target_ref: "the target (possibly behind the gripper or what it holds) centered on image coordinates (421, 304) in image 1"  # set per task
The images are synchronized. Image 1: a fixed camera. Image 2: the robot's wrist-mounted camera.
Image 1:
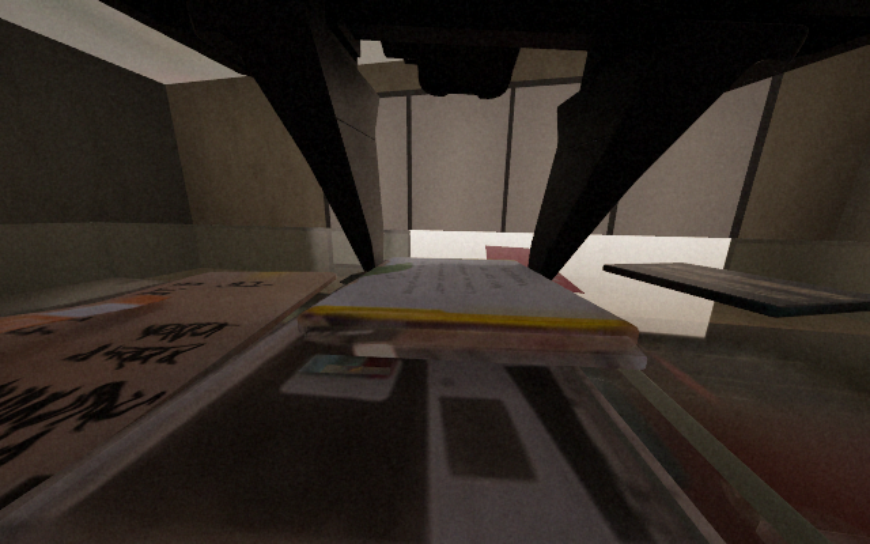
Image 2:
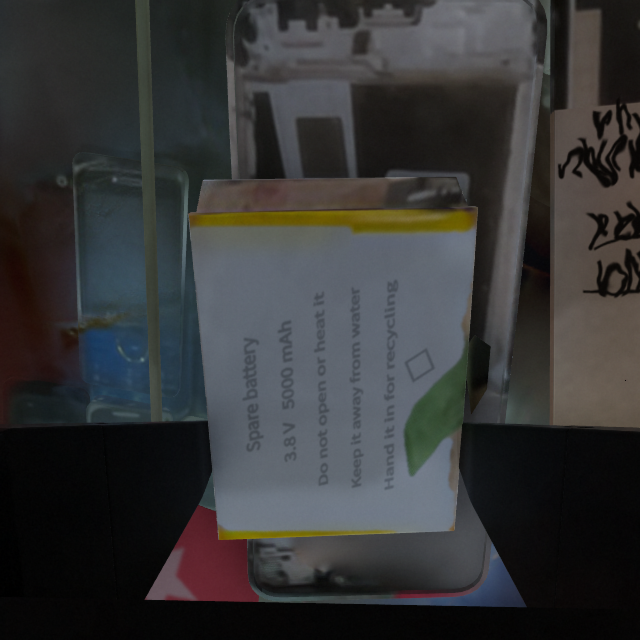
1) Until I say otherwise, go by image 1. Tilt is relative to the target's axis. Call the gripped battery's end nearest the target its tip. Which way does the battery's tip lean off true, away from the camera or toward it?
Toward

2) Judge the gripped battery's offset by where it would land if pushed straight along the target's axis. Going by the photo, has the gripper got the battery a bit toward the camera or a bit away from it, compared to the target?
A bit away from the camera, 5 mm.

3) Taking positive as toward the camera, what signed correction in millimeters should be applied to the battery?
+5 mm

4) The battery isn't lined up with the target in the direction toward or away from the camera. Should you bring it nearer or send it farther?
Nearer

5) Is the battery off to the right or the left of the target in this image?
The right

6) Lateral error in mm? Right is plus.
11 mm
